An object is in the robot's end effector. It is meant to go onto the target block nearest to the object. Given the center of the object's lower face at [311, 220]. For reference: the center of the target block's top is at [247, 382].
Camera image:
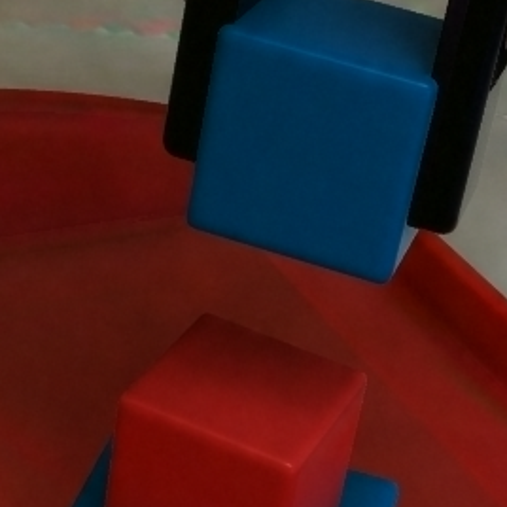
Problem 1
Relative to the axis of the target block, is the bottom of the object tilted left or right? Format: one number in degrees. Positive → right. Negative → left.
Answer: -1
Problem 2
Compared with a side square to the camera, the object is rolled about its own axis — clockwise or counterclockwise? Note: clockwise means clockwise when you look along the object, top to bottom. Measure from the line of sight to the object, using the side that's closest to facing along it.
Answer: Clockwise
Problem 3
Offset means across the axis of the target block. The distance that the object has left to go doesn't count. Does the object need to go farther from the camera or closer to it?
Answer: Closer to the camera, by 1.0 mm.
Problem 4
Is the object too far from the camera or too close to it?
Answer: Too far from the camera, by 1.0 mm.
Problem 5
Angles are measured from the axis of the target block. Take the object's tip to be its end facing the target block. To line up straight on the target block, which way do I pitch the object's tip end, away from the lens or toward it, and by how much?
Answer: Away from the lens, 5°
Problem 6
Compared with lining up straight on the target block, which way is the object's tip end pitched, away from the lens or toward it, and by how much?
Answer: Toward the lens, 5°
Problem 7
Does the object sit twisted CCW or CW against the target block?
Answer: It sits twisted 7° CCW.
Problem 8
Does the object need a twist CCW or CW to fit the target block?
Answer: It needs a 7° twist CW.
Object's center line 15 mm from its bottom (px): [332, 123]
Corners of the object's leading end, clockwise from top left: [245, 159], [430, 213], [386, 291], [181, 229]
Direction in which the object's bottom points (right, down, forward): [-0.19, 0.87, 0.46]
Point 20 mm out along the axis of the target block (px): [267, 271]
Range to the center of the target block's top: 25.0 cm
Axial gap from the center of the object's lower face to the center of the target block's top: 0.0289 m
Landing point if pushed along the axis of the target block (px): [280, 384]
